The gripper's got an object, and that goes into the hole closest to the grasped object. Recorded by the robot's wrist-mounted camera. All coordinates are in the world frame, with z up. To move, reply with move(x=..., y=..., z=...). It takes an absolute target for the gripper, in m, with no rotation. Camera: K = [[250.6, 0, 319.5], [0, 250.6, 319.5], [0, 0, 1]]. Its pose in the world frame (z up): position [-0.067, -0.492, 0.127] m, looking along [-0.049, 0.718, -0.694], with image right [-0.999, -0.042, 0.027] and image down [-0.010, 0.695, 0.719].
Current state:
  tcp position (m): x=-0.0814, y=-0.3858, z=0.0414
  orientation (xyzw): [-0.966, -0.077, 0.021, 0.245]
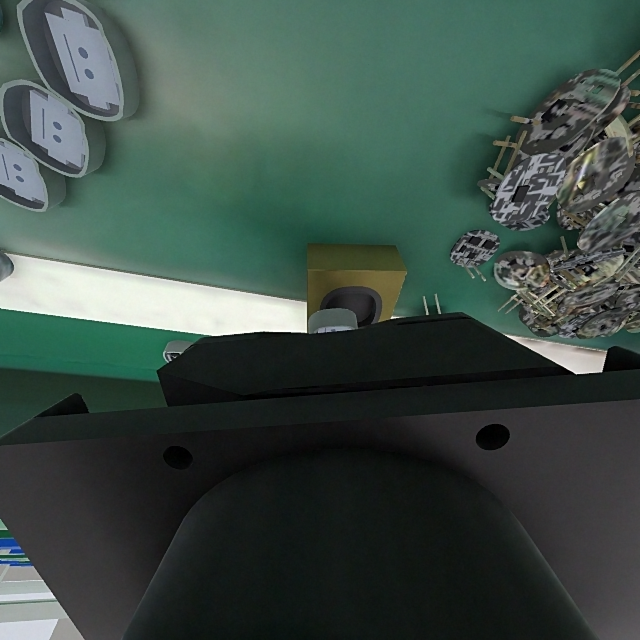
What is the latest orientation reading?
[-0.966, -0.077, 0.021, 0.245]
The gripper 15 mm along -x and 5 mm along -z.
move(x=-0.0964, y=-0.3858, z=0.0364)
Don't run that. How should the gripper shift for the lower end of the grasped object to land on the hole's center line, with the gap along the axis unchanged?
move(x=-0.0928, y=-0.3821, z=0.0414)
